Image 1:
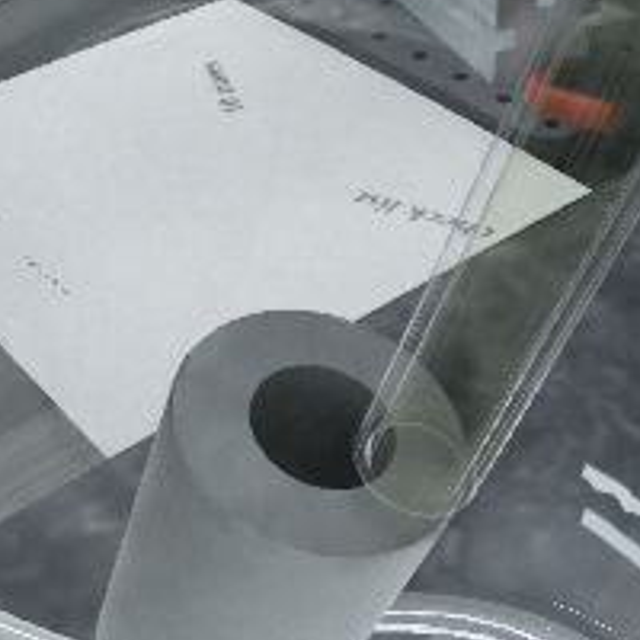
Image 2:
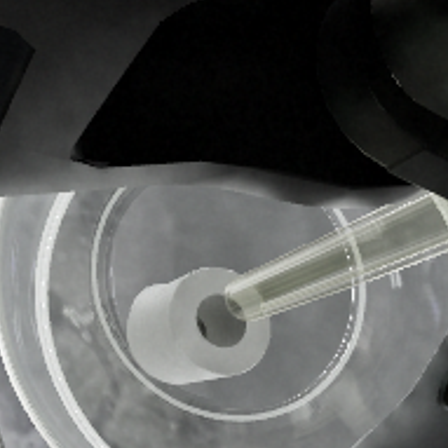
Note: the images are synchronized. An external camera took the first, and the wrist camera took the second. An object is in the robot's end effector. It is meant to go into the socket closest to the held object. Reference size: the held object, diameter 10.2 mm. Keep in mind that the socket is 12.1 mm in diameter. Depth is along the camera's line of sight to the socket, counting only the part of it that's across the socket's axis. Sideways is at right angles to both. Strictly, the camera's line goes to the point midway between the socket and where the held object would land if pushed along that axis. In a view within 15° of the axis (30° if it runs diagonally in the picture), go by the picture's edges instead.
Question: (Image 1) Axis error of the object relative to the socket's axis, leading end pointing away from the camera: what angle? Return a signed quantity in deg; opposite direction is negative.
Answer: -1
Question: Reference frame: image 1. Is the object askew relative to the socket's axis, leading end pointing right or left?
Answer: right
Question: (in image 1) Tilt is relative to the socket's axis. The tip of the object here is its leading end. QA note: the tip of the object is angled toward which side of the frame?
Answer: Right
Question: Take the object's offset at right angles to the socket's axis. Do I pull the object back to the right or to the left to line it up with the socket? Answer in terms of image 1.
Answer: left
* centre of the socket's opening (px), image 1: (323, 425)
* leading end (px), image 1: (415, 464)
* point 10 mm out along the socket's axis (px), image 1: (363, 344)
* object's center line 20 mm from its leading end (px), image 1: (510, 285)
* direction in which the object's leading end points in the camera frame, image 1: [-0.25, 0.60, 0.76]
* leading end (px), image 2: (245, 299)
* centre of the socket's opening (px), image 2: (221, 320)
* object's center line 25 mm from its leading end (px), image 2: (284, 283)
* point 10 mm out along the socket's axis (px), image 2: (236, 315)
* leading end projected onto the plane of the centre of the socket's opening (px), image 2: (243, 299)
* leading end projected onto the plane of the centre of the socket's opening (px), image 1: (410, 473)
